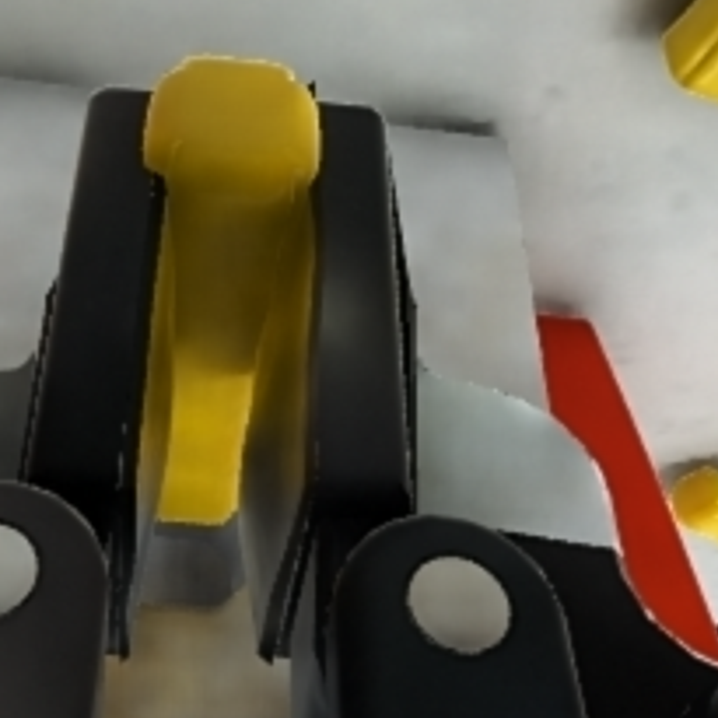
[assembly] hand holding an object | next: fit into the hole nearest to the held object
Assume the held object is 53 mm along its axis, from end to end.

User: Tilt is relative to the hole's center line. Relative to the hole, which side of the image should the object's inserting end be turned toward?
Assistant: Left
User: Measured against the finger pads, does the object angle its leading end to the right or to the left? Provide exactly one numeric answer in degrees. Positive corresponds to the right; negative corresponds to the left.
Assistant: 0
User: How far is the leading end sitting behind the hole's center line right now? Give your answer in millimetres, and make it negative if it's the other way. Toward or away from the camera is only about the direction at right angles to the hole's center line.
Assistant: 5.6
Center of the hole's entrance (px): [181, 533]
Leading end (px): [189, 472]
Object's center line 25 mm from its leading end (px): [209, 334]
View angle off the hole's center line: 26°
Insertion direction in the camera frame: [-0.13, 0.64, 0.76]
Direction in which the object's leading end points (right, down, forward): [-0.11, 0.64, 0.76]
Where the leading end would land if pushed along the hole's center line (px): [187, 485]
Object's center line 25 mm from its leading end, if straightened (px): [217, 333]
